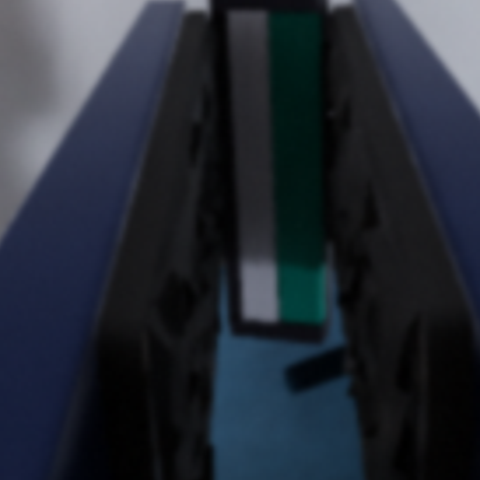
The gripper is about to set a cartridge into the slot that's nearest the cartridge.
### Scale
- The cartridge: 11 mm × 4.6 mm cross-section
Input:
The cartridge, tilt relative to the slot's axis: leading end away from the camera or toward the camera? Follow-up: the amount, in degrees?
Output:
away, 8°
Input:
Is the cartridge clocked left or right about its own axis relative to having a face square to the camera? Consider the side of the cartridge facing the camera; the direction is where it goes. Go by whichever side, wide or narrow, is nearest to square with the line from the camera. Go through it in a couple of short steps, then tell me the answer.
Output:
Across its leading end, its midline runs from (230, 325) to (329, 336)
Square to the camera, that would run from (228, 332) to (330, 329)
So it's rolled about 13° left
Answer: left
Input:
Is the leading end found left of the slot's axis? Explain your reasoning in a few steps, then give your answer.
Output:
Leading end at (279, 330), slot at (336, 362)
Gap along the axis ≈ 6.5 mm
Pushed straight in, it lands at (301, 379)
Its miss has a component of 38.9 px left
Scale that way ≈ 9.1 px/mm
Offset = 38.9 / 9.1 = 4.3 mm
Answer: yes
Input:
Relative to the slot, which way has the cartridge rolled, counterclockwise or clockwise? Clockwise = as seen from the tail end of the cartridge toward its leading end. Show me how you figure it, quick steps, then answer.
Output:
Across its leading end, its midline runs from (230, 325) to (329, 336)
Matched to the slot, that would run from (228, 333) to (330, 328)
So it's rolled about 16° clockwise
Answer: clockwise
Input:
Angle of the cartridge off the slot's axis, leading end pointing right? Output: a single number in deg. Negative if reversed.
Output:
-19
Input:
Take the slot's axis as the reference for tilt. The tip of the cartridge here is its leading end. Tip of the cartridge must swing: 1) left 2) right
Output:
2
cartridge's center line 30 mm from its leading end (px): (270, 65)
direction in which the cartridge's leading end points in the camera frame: [0.04, 0.93, 0.37]
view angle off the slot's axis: 59°
